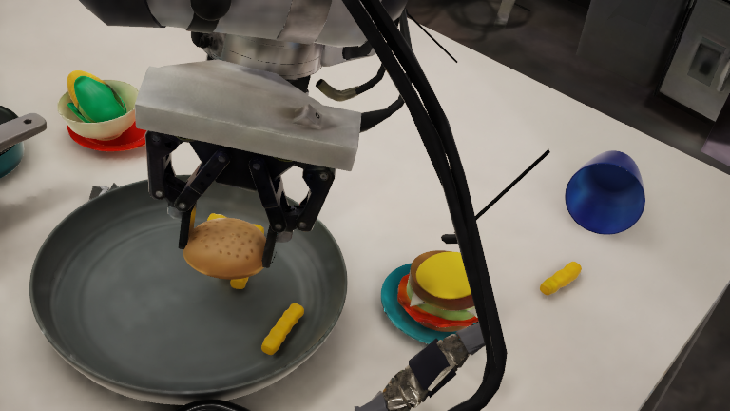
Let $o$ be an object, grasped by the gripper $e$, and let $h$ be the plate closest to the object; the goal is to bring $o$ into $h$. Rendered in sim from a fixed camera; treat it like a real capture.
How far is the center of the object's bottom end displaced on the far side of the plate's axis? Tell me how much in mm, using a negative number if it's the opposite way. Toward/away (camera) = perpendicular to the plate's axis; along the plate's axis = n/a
+4.3
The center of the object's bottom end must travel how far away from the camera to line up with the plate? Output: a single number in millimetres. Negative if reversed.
-4.3
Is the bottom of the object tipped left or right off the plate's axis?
left
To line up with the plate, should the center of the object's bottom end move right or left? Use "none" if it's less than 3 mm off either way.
left
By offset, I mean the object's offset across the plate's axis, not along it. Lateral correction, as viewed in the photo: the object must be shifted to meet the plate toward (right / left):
Left
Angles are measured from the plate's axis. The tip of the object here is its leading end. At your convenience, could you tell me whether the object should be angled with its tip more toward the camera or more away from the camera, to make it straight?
Away
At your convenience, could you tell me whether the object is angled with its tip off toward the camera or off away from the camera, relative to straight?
Toward
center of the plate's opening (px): (195, 267)
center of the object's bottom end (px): (225, 254)
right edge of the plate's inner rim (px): (343, 267)
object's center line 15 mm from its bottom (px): (228, 239)
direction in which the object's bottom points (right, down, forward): [-0.22, 0.83, 0.52]
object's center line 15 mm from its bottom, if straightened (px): (226, 240)
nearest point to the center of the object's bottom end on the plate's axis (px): (195, 257)
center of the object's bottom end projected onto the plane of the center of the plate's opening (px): (225, 264)
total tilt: 8.1°
